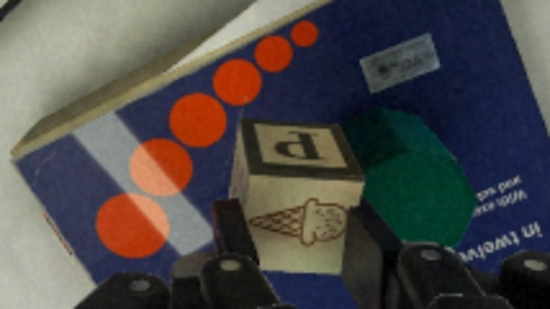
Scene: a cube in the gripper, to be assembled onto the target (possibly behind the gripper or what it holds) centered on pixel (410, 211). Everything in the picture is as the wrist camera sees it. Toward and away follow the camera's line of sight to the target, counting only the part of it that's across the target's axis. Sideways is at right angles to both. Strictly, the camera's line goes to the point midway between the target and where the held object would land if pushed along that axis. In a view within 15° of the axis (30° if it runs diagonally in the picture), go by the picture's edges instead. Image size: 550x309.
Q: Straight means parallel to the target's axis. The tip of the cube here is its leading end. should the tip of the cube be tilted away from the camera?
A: yes

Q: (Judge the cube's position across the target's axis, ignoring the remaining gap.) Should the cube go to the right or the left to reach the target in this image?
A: The right

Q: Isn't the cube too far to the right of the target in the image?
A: No

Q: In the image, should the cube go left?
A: No

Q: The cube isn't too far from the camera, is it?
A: No, it isn't.
